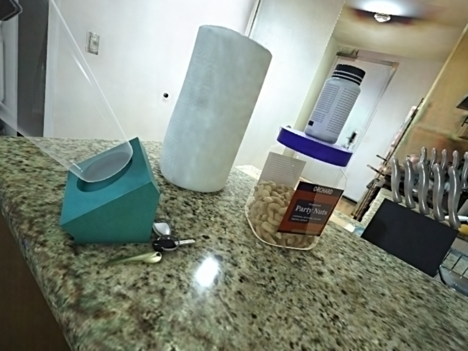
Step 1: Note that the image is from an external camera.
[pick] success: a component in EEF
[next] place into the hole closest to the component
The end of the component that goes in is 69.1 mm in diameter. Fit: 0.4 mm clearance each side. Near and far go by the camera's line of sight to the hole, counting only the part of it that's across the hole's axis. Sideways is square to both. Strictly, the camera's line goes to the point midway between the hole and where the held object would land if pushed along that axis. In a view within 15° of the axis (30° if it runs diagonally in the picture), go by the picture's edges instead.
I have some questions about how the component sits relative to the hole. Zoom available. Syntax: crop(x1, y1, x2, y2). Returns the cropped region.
crop(0, 0, 230, 230)
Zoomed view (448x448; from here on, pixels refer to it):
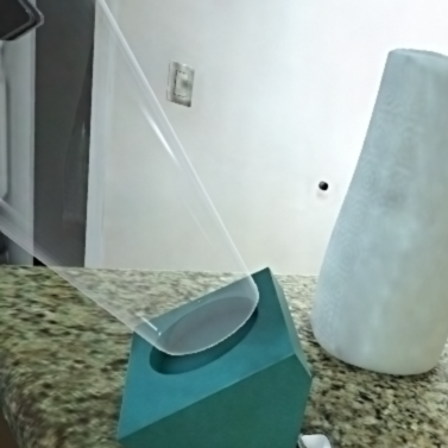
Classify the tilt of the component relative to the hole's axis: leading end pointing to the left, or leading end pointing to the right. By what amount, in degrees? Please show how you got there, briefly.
Leading end at (212, 319)
50 mm back along its center line: (157, 254)
If it were straight, that would be at (159, 254)
The difference has a component of 2.1 px to the left
At about 1.95 px/mm, that's 2.1 / 1.95 = 1.1 mm
Its tail end leans asin(1.1 / 50) = 1° that way, so its leading end points to the right
Answer: right, 1°
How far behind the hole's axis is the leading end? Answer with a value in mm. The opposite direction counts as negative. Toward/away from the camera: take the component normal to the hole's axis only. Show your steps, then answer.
Leading end at (212, 319), hole at (204, 332)
Gap along the axis ≈ 2.4 mm
Pushed straight in, it lands at (214, 322)
Its miss has a component of 3.2 px away from the viewer
Scale that way ≈ 0.77 px/mm
Offset = 3.2 / 0.77 = 4.2 mm
Answer: 4.2
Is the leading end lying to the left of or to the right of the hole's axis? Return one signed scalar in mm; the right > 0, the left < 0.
8.0
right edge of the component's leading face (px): (255, 292)
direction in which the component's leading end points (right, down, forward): [0.25, 0.70, 0.67]
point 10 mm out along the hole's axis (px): (194, 320)
